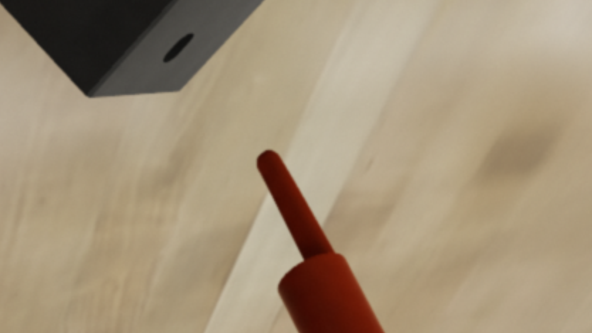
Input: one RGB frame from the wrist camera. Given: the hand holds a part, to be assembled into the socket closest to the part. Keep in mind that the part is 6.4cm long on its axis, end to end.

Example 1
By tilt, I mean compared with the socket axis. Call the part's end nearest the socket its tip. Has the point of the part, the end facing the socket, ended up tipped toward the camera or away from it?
Away from it
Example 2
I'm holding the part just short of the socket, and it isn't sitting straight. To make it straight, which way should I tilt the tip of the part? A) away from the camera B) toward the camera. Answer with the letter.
B
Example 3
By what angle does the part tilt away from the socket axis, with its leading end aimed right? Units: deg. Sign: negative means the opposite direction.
+13
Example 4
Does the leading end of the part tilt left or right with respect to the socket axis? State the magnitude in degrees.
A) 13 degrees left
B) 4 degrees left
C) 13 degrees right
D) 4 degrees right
C
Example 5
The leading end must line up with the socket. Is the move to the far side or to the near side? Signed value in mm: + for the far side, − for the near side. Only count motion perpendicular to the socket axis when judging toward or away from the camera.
+7.4
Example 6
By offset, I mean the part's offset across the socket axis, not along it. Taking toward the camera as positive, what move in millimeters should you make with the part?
-7.4 mm
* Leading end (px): (264, 154)
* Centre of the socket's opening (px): (177, 47)
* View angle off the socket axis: 75 degrees
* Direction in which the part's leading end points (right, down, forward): [-0.38, -0.72, 0.58]
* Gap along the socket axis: 22.0 mm
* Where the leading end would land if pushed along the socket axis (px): (161, 45)
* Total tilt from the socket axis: 29 degrees
